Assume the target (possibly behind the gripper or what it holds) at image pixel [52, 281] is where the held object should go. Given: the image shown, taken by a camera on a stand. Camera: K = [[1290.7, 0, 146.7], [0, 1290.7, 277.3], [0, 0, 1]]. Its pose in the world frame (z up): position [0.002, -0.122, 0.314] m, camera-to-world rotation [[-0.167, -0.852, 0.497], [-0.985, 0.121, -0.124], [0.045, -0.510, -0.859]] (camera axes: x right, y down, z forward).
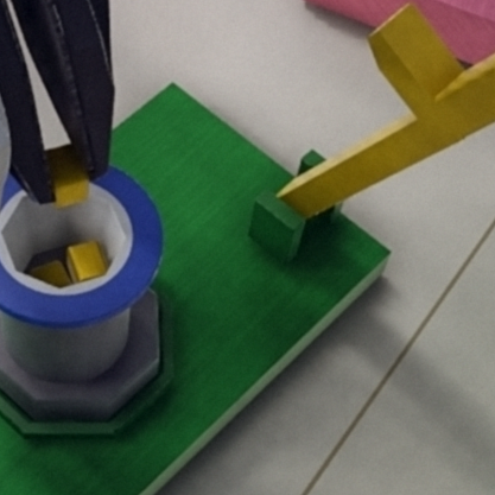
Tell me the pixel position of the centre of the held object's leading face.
(64, 186)

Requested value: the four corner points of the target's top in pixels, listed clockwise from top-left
(27, 268), (59, 256), (78, 294), (46, 306)

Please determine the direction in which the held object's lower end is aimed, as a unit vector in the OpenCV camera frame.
[-0.05, 0.50, 0.86]

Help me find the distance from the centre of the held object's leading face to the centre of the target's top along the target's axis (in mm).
32

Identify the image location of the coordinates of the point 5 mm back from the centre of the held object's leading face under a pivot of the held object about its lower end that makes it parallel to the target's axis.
(64, 172)

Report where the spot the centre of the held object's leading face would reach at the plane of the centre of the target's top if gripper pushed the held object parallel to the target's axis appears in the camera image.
(65, 263)

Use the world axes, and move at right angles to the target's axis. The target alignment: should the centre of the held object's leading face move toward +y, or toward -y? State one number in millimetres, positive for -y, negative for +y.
-4

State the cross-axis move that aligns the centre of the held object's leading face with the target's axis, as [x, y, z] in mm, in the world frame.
[-4.4, 3.6, 0.0]

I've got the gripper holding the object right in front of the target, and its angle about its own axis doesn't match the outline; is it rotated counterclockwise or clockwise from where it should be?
It's rotated 6° clockwise from where it should be.

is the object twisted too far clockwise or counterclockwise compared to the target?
clockwise

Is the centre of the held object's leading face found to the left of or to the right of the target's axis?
Right

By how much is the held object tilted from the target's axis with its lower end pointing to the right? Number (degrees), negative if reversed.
0

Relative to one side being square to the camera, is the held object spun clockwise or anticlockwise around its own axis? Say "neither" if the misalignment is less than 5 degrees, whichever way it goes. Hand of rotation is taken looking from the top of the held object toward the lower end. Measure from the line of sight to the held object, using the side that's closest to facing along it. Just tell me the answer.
Anticlockwise

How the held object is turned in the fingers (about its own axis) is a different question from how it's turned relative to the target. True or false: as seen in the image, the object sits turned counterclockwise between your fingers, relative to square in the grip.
False

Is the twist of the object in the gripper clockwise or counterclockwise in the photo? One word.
clockwise

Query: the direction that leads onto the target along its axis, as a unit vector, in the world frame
[0.00, 0.00, -1.00]

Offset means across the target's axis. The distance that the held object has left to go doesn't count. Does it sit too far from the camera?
Yes.

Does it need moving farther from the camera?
No.

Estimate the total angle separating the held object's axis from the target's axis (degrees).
0
